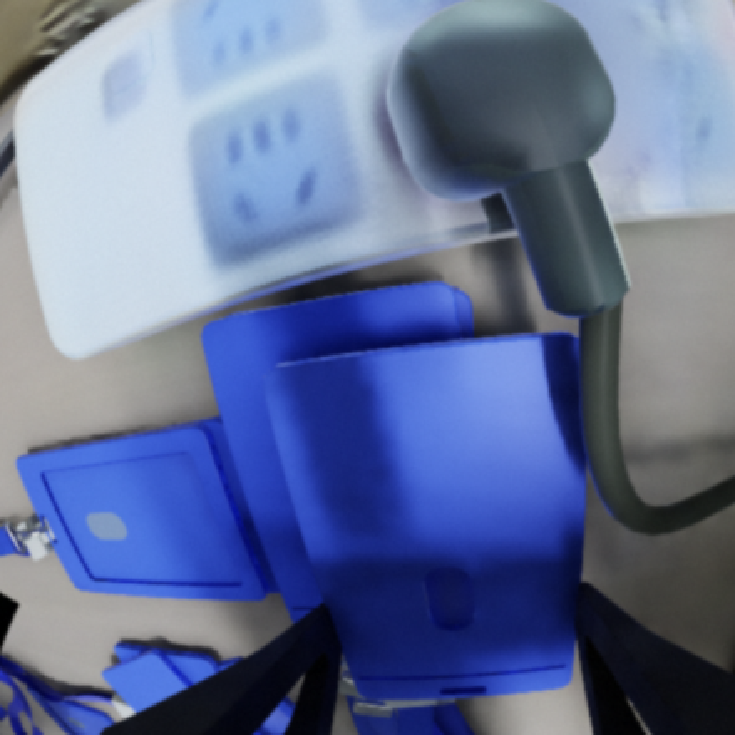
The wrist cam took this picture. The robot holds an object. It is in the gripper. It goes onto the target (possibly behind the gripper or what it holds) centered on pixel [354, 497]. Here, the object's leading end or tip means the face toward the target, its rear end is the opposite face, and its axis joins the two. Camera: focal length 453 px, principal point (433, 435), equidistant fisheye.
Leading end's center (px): (446, 560)
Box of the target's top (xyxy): [195, 277, 490, 633]
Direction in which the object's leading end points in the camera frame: [0.05, -0.37, 0.93]
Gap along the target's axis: 16.9 mm
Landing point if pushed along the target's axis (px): (446, 524)

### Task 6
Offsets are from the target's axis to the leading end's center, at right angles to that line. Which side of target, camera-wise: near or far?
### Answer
Far.

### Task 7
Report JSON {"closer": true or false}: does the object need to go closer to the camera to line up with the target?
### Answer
{"closer": true}

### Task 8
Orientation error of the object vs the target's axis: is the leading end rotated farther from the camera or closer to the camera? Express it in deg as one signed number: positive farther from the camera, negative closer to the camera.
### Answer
0

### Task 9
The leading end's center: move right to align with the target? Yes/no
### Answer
No

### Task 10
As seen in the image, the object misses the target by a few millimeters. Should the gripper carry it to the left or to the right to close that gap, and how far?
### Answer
To the left, 27.3 mm

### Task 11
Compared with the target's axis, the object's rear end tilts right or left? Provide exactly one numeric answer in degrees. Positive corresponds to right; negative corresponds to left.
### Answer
-1

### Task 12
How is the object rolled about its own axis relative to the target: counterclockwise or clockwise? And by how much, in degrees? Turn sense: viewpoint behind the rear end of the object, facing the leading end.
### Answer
0 degrees

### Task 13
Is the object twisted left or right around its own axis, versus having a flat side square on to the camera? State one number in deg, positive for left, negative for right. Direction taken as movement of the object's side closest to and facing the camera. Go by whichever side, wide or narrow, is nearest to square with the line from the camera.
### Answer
8
